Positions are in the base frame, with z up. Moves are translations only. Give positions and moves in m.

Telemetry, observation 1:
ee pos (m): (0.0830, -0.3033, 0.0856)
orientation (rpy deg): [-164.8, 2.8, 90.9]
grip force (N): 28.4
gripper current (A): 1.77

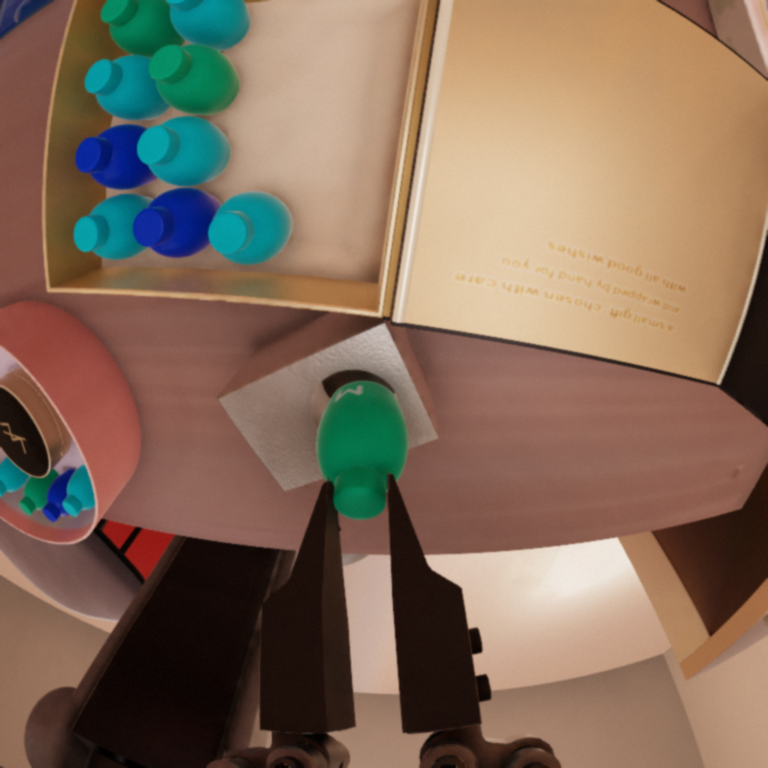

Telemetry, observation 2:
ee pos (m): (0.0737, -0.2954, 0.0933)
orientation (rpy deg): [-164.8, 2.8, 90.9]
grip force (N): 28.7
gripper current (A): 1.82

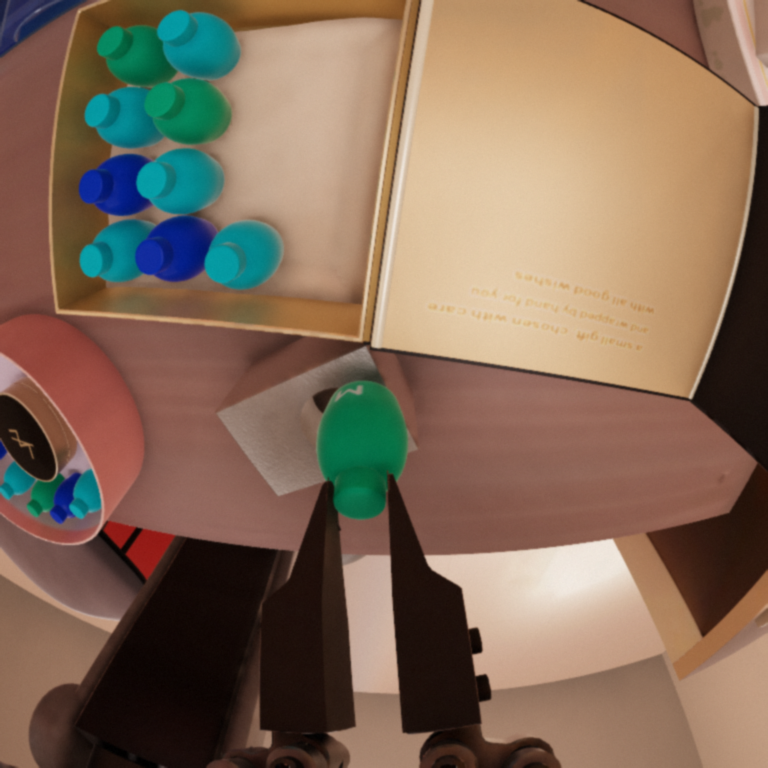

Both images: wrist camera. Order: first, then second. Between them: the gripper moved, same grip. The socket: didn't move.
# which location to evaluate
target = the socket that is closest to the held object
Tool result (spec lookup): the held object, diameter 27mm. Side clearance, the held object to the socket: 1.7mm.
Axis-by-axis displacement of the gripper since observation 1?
(-0.0093, 0.0079, 0.0077)
